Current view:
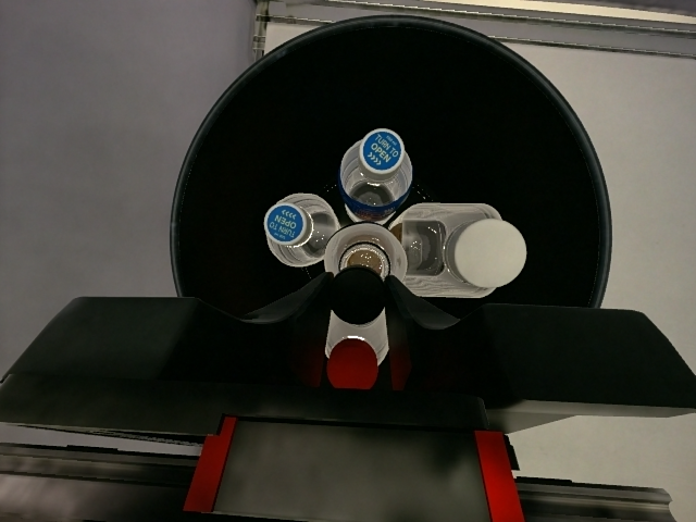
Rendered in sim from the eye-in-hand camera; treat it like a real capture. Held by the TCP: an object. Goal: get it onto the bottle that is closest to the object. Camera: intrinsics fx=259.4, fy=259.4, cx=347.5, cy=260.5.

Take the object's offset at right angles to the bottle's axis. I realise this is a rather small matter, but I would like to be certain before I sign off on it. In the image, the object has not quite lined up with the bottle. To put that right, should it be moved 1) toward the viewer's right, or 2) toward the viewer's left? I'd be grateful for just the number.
1
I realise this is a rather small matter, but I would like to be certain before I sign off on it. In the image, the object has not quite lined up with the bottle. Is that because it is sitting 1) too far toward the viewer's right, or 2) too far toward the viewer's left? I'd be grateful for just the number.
2
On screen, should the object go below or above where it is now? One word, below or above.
above
